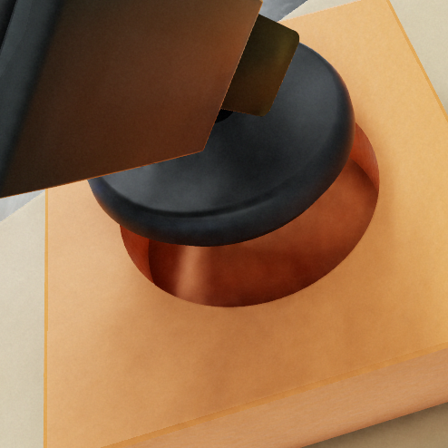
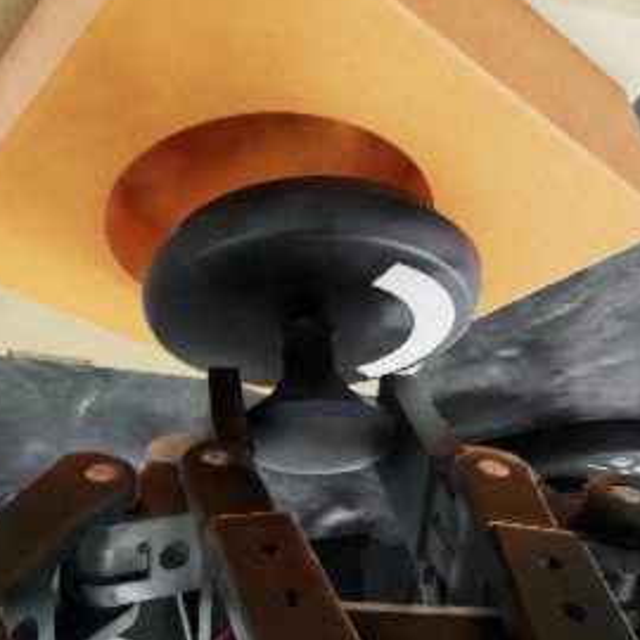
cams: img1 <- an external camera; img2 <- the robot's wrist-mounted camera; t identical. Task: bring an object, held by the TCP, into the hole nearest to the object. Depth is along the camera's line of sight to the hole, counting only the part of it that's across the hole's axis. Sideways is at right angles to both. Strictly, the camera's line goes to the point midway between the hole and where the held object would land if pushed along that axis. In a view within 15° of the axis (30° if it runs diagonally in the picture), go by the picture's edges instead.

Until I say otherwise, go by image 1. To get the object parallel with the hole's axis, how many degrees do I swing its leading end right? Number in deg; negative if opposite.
+2
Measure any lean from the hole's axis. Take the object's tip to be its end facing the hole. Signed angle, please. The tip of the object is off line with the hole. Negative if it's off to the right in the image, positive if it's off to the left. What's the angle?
2°
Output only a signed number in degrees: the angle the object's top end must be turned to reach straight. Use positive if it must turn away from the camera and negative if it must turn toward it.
-3
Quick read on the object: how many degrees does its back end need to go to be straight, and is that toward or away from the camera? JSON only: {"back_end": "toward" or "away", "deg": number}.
{"back_end": "toward", "deg": 3}
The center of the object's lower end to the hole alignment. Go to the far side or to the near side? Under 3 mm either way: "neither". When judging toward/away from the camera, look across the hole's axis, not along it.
Near side
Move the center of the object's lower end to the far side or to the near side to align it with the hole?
Near side
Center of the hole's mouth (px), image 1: [248, 185]
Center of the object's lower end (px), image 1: [227, 149]
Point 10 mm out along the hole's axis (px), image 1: [239, 165]
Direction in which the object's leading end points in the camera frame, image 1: [0.09, 0.61, 0.78]
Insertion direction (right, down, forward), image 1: [0.11, 0.56, 0.82]
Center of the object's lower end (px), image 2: [303, 267]
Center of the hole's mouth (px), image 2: [264, 234]
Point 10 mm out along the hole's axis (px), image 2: [264, 268]
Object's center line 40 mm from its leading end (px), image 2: [313, 428]
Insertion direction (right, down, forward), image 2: [0.07, -0.83, 0.55]
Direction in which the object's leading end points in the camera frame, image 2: [0.05, -0.86, 0.50]
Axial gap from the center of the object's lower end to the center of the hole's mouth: 6.9 mm
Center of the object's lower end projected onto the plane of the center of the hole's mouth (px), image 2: [302, 244]
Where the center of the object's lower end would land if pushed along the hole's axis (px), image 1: [233, 164]
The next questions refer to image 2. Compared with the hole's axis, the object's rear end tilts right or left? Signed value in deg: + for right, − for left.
+1
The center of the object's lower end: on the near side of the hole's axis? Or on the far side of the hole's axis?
Far side
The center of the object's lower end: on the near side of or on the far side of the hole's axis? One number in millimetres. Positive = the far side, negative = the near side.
+4.4
